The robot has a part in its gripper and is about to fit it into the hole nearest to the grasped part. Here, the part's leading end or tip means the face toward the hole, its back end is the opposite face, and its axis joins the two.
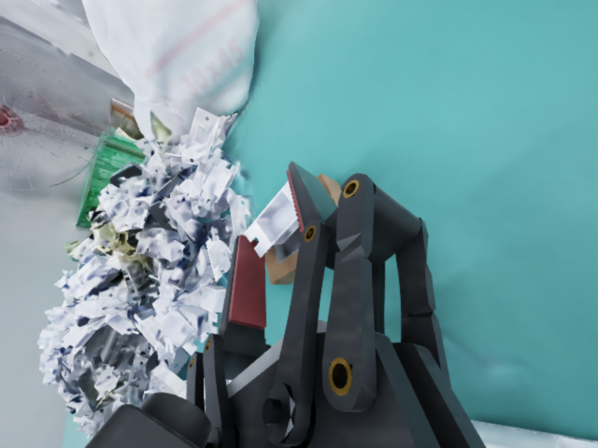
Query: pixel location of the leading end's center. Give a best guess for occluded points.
(287, 218)
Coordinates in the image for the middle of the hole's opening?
(289, 237)
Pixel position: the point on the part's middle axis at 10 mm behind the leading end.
(280, 218)
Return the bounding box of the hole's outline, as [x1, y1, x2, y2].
[271, 211, 310, 261]
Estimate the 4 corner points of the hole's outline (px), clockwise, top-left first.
(271, 234), (300, 211), (310, 240), (279, 261)
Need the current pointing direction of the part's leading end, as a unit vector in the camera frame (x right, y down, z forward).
[0.51, 0.04, 0.86]
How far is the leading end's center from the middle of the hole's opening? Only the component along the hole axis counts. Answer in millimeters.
6 mm
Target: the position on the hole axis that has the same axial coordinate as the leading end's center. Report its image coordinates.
(284, 236)
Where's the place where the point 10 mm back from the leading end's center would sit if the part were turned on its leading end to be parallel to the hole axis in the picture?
(278, 216)
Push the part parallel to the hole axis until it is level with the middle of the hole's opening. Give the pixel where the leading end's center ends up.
(293, 220)
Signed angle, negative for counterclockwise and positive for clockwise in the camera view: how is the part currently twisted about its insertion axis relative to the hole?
-12°
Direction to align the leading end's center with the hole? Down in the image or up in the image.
down
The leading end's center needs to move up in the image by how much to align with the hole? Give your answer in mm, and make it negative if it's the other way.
-13
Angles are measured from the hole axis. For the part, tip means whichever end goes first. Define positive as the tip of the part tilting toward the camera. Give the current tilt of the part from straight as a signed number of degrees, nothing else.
-13
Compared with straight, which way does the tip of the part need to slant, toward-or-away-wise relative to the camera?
Toward the camera
